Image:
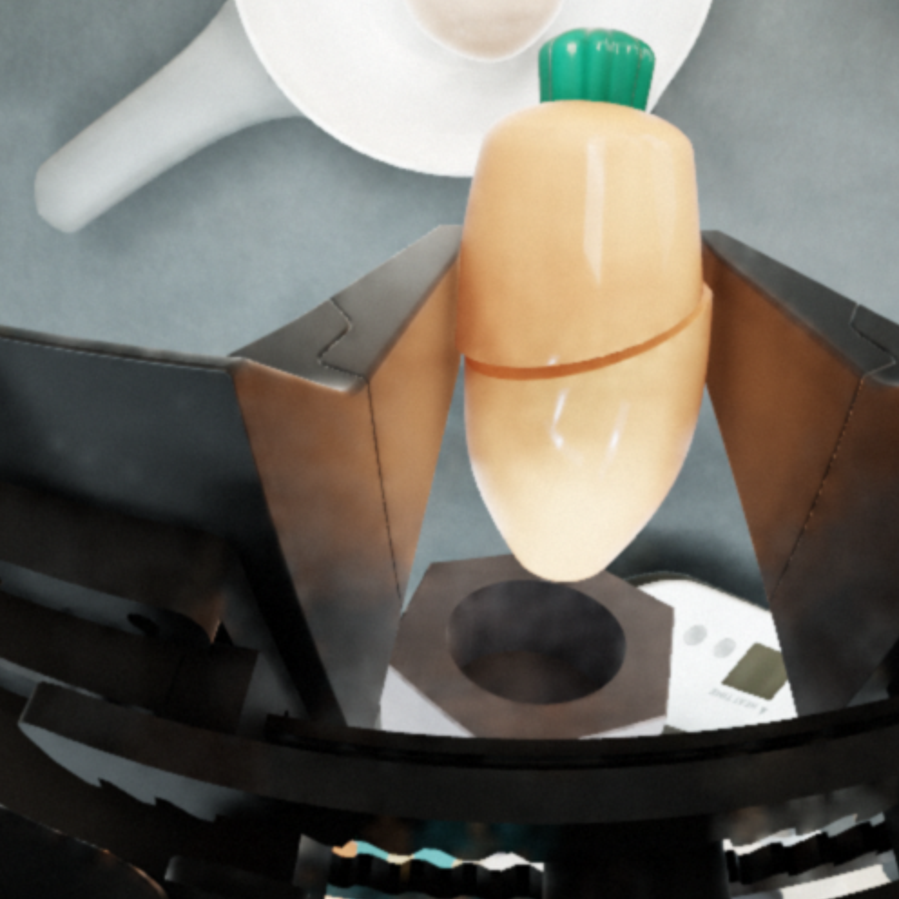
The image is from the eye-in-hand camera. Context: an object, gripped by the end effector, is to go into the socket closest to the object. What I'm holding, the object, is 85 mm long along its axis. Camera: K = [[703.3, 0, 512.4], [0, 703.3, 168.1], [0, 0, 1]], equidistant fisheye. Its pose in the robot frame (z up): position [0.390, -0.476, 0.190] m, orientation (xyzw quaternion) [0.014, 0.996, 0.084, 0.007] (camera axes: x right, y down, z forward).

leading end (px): [559, 575]
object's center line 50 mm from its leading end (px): [589, 269]
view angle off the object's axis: 59.4°
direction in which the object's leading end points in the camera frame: [-0.07, 1.00, -0.04]
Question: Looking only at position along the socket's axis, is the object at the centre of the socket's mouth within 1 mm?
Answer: no
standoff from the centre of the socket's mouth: 34 mm
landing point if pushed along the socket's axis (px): [538, 699]
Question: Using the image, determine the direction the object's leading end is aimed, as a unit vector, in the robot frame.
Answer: [0.10, 0.97, 0.21]
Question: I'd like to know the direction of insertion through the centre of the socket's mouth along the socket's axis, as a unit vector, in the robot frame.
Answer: [0.11, 0.99, 0.00]
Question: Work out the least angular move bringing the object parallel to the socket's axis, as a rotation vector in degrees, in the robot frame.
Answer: [-12, 1, 0]
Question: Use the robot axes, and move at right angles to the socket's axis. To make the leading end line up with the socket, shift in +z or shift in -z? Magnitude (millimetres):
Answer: -z, 17 mm
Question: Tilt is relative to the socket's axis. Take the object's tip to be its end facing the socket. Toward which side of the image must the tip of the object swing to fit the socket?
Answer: Left
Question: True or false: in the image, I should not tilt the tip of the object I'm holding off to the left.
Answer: False
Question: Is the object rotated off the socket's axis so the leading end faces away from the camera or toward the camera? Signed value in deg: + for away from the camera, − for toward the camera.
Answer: -11.7
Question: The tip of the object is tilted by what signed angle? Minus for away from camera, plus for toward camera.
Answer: +11.7°
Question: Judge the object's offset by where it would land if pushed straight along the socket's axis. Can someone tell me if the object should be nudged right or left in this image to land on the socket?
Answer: It should be nudged left.
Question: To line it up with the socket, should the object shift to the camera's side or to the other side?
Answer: the other side
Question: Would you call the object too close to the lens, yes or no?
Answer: Yes
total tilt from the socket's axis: 11.8°
